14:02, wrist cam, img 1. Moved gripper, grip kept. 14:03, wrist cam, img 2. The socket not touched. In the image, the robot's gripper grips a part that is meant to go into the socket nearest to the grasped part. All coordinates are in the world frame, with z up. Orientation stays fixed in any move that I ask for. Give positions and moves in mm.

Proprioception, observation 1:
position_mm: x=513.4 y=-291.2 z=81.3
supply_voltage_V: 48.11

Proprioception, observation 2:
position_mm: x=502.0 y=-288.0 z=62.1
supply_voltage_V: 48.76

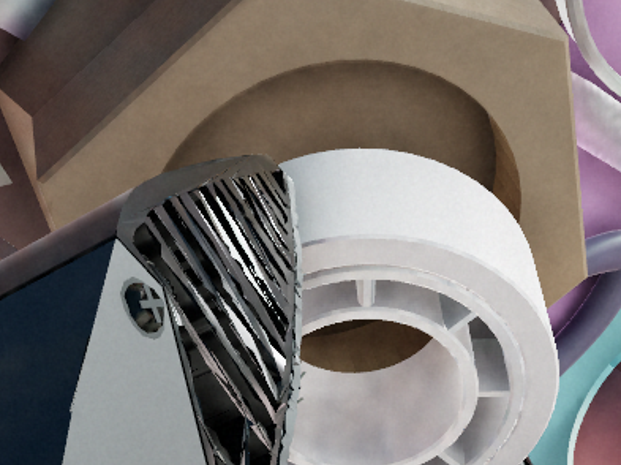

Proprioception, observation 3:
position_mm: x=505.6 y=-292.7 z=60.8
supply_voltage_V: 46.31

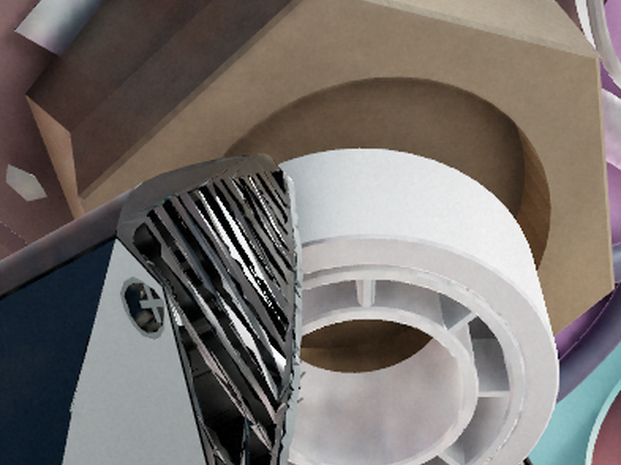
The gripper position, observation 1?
x=513.4 y=-291.2 z=81.3
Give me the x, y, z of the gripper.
x=505.6 y=-292.7 z=60.8
